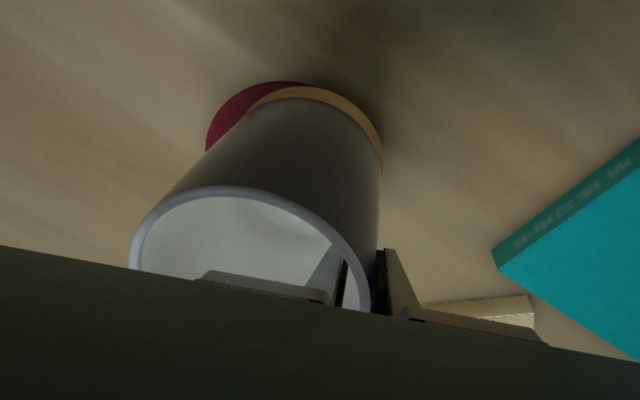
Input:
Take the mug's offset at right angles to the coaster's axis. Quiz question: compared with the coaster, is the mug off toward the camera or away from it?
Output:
Toward it
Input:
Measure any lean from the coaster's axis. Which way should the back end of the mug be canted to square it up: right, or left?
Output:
It should be canted right.
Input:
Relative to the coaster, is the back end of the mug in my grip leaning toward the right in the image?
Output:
No
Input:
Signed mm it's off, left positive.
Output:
-8.5 mm
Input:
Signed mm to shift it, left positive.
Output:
8.5 mm
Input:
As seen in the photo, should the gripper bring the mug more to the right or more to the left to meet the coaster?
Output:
It should bring it more to the left.
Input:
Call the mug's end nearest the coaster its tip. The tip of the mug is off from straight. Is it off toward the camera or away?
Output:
away
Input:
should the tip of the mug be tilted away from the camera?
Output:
no
